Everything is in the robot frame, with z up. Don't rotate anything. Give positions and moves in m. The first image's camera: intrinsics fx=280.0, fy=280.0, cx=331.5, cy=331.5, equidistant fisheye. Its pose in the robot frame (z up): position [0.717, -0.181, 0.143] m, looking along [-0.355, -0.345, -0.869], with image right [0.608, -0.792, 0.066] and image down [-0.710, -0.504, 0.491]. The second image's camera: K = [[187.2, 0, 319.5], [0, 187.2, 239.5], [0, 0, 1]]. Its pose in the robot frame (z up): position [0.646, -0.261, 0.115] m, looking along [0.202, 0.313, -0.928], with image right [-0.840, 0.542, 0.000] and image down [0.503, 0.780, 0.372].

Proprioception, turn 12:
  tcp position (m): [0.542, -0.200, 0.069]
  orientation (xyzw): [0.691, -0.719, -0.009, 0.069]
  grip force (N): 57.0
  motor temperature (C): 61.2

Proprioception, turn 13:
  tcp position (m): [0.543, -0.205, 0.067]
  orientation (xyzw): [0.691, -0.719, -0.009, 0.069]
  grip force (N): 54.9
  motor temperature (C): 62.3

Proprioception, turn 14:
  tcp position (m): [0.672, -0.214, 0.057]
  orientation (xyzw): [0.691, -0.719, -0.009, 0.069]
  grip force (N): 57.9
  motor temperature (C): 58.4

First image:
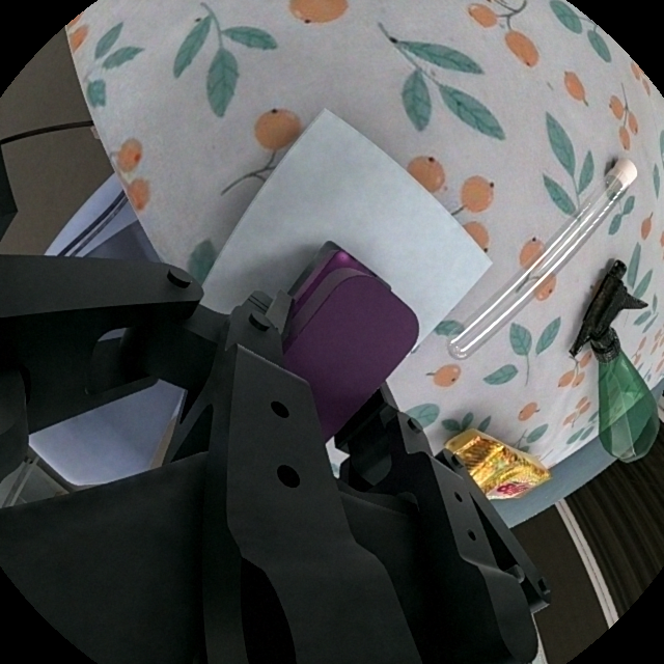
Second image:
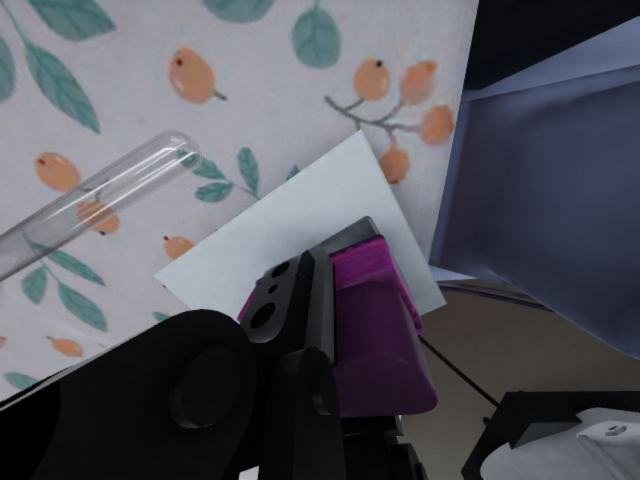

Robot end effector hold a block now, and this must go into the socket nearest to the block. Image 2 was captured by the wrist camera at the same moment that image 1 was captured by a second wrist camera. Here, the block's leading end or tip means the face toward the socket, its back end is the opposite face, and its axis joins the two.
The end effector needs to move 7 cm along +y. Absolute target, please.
[0.672, -0.144, 0.057]
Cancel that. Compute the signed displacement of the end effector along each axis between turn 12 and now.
[0.130, -0.014, -0.012]
